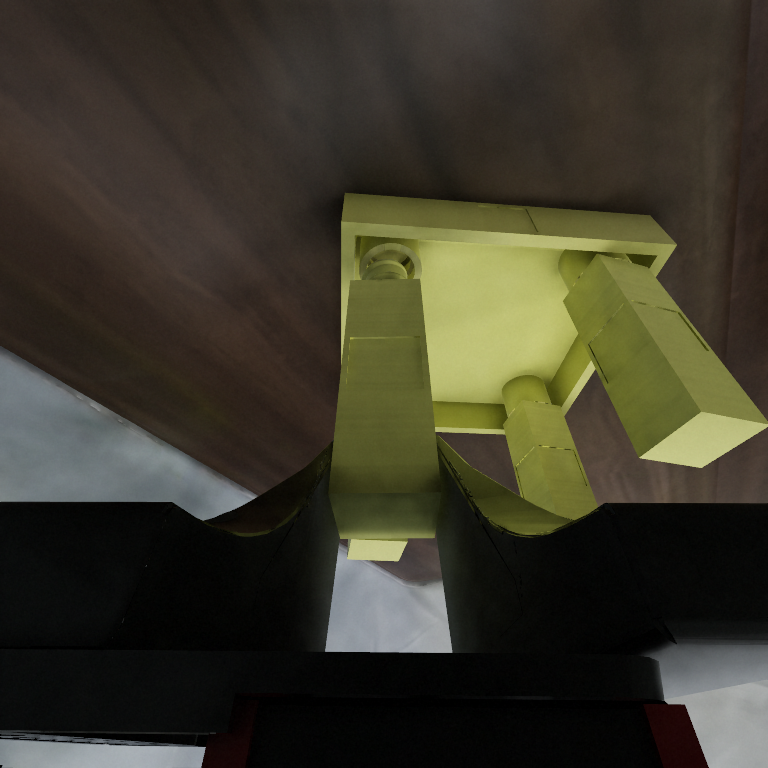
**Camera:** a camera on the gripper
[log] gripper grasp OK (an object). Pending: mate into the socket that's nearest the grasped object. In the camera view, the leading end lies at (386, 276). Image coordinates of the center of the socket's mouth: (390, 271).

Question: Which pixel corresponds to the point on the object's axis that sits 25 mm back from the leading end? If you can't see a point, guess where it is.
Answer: (386, 307)
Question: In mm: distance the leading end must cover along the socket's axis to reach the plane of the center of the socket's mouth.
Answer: 8 mm
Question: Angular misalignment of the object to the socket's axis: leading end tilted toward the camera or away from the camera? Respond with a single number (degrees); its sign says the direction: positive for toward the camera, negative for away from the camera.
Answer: -0.8
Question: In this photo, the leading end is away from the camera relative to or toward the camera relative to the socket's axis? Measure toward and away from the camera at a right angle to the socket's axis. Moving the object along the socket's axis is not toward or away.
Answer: Toward
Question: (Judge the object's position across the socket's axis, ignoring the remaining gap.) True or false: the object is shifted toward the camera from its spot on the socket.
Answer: True
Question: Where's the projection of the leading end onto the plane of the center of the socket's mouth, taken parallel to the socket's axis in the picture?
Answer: (386, 267)
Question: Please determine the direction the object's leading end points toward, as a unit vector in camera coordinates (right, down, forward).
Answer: [0.00, -0.74, 0.68]
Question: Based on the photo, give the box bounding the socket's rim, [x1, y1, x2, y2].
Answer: [366, 249, 414, 292]
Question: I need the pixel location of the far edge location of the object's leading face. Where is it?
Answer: (386, 293)
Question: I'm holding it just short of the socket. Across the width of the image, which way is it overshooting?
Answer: To the left.
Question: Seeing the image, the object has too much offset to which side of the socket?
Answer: The left
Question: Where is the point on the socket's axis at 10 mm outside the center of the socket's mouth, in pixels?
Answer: (390, 283)
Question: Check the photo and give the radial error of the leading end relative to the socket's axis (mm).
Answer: 4
